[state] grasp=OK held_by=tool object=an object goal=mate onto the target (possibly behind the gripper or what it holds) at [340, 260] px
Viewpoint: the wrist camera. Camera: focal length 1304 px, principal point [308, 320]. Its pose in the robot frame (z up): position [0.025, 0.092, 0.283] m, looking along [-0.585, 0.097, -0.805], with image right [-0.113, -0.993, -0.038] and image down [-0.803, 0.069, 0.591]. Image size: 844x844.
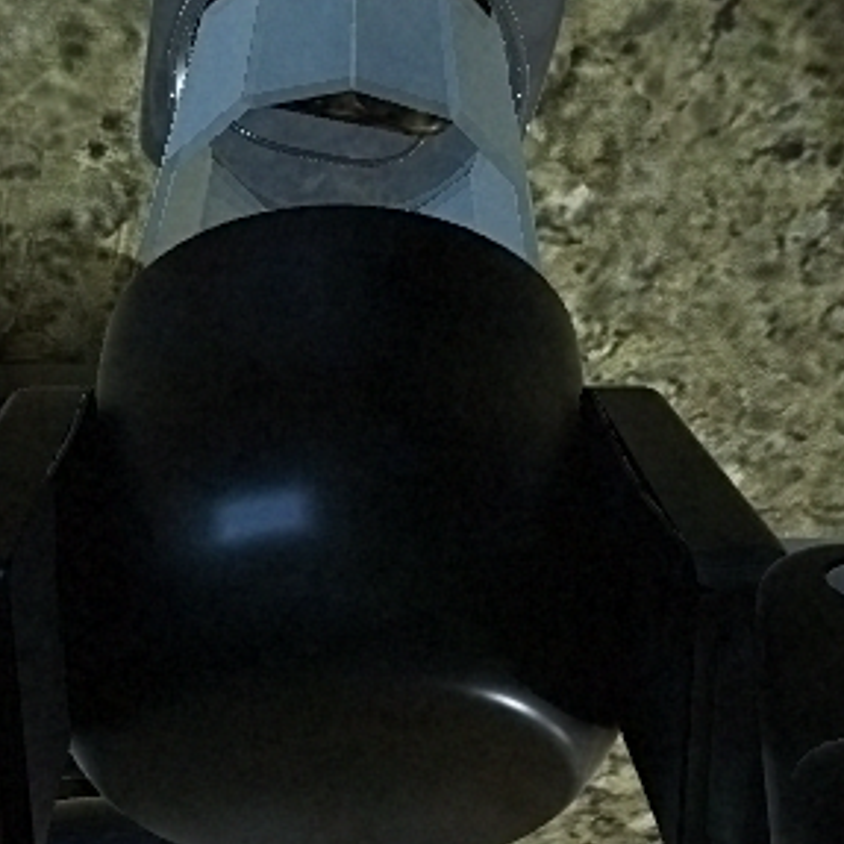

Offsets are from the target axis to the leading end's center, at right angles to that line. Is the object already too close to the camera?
No
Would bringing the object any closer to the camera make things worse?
No
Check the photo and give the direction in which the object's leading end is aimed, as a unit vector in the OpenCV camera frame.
[0.02, -0.75, 0.66]
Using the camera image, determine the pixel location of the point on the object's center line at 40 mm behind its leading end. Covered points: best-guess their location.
[335, 776]
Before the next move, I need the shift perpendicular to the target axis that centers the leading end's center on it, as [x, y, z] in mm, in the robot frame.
[6.6, -0.6, 0.0]
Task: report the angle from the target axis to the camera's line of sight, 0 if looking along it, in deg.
33.6°
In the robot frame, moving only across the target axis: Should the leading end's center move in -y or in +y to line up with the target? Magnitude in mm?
-y, 1 mm
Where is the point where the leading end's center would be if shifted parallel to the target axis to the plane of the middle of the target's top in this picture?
[341, 312]
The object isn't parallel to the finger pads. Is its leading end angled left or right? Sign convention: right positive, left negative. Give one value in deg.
1.9
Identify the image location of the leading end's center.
[339, 376]
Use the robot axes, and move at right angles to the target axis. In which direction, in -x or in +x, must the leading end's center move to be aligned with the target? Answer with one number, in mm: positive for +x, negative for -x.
7
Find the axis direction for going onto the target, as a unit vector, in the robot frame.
[0.00, 0.00, -1.00]
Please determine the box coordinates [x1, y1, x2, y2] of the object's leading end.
[102, 205, 579, 506]
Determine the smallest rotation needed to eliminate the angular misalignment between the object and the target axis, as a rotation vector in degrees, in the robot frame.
[1, 12, 0]
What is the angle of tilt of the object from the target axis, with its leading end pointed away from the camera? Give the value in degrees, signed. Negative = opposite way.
-12.3
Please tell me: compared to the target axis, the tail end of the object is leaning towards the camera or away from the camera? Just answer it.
away
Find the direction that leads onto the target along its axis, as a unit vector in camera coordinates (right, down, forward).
[0.04, -0.59, 0.81]
